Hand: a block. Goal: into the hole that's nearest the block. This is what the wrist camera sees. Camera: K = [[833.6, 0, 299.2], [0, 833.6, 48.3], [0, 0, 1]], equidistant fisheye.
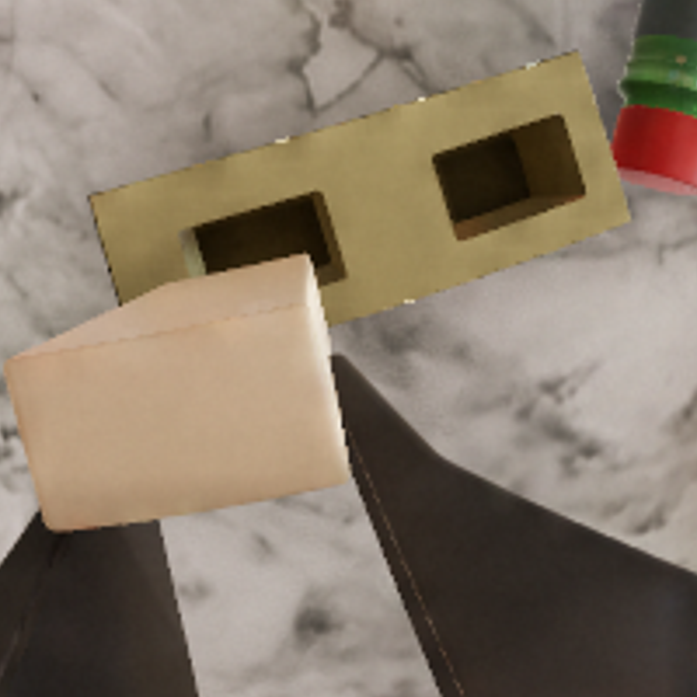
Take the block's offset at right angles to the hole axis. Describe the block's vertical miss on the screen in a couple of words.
Too far down
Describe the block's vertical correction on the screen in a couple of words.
Move it up
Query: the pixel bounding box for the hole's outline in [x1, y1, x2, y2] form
[176, 188, 348, 320]
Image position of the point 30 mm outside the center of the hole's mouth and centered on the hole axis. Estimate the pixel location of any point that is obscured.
[263, 270]
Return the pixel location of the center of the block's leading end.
[244, 312]
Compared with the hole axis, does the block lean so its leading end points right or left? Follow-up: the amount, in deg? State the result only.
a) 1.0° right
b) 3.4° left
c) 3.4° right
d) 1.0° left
c
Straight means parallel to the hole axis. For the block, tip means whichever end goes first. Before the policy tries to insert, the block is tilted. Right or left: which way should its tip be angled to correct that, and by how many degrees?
Left, 3.4 degrees
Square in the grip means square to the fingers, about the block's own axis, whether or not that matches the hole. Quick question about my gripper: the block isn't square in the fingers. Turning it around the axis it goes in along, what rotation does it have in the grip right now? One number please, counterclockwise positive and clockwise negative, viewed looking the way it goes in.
-6.2°
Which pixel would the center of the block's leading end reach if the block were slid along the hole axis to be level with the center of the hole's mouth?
[245, 305]
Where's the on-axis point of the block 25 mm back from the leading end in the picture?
[230, 335]
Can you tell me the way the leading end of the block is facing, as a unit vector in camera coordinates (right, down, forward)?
[0.01, 0.19, 0.98]
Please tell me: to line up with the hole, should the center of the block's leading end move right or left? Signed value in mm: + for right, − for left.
3
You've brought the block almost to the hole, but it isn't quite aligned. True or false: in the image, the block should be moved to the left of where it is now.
False
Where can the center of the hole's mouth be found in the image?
[262, 255]
